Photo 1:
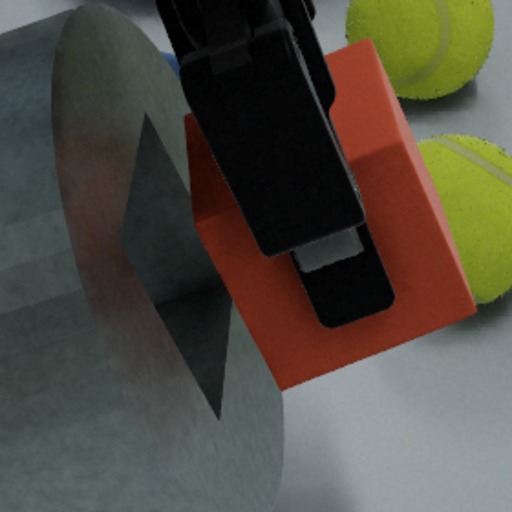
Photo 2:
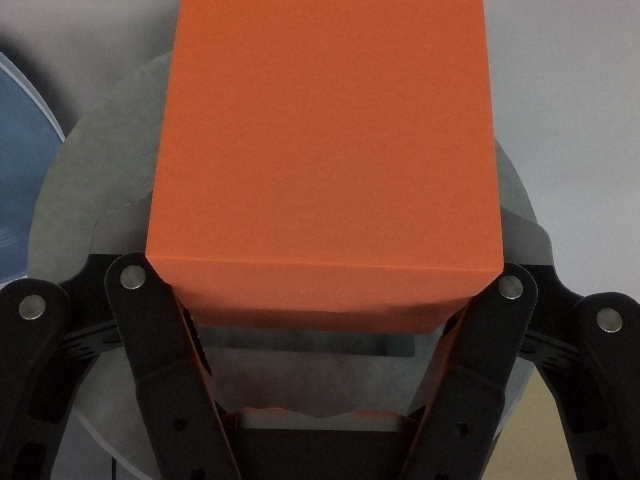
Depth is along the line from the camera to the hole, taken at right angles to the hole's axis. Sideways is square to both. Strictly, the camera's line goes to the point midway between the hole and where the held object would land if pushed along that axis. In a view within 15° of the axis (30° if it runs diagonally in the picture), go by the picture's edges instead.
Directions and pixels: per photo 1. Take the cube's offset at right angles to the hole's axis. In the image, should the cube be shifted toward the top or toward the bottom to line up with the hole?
Toward the top
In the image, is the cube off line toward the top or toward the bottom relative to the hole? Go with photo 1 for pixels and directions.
Toward the bottom
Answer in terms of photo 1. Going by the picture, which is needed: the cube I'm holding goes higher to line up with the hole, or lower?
higher
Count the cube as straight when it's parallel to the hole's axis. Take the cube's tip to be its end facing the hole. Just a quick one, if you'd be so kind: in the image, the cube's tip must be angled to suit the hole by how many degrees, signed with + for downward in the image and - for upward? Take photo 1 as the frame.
-4°
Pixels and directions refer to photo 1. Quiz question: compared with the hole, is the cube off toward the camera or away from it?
Toward it
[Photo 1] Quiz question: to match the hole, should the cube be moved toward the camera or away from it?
Away from it
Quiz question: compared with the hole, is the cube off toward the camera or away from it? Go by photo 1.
Toward it
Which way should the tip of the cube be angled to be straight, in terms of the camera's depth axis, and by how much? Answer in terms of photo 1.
Away from the camera, 7°
